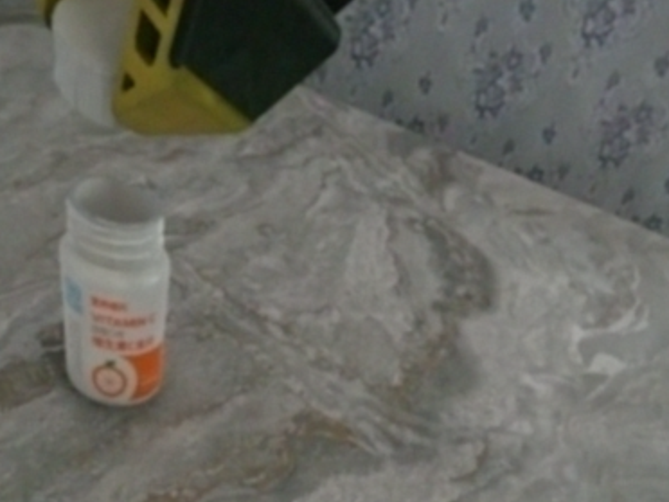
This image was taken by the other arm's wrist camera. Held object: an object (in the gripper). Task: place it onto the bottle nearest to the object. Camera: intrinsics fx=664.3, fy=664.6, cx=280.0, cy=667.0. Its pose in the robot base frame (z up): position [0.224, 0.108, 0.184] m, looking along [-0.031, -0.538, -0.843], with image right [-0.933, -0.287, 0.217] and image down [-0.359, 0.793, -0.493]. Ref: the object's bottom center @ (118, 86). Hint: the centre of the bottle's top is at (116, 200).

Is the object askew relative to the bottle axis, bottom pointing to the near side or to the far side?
Far side
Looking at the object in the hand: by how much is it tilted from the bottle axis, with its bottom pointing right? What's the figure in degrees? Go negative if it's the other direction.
-1
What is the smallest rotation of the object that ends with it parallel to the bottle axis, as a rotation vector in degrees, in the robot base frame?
[10, 6, 0]
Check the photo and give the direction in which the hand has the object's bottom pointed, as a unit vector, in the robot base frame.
[0.10, -0.17, -0.98]
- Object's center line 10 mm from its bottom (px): (120, 52)
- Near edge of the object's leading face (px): (118, 130)
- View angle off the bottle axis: 64°
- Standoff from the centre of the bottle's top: 35.0 mm
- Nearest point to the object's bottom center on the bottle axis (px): (117, 87)
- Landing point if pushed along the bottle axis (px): (117, 199)
